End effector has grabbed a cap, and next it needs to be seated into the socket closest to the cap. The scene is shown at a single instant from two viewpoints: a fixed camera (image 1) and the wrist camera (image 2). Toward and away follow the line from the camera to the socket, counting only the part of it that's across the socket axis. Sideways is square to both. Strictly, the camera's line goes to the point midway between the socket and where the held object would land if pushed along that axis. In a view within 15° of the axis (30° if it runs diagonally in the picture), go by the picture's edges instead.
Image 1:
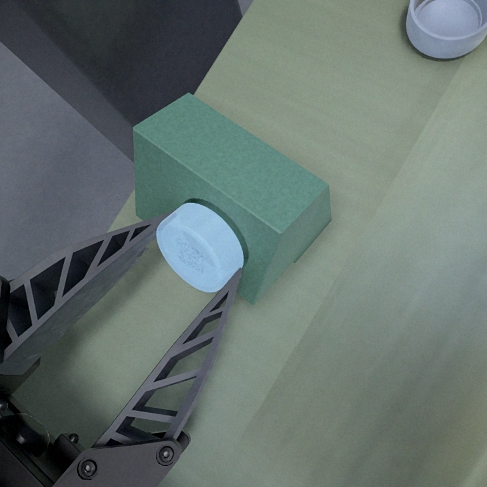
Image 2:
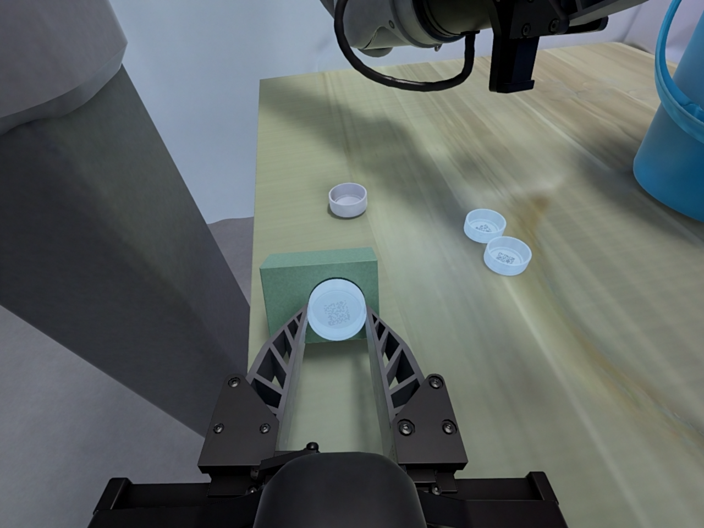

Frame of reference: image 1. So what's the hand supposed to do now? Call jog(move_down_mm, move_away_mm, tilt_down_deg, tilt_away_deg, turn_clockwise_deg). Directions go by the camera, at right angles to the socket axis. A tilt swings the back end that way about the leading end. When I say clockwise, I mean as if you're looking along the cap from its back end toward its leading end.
jog(-0.1, -0.1, 1, 1, 0)
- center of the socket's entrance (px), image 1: [213, 235]
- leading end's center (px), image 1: [209, 239]
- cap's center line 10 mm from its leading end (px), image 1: [191, 255]
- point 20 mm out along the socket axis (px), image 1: [177, 268]
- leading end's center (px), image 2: [337, 305]
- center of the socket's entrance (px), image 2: [336, 303]
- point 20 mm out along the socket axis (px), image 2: [336, 319]
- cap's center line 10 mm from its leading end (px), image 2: [336, 312]
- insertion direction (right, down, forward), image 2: [-0.05, -0.29, 0.96]
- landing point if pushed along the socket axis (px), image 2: [337, 304]
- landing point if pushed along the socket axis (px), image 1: [213, 236]
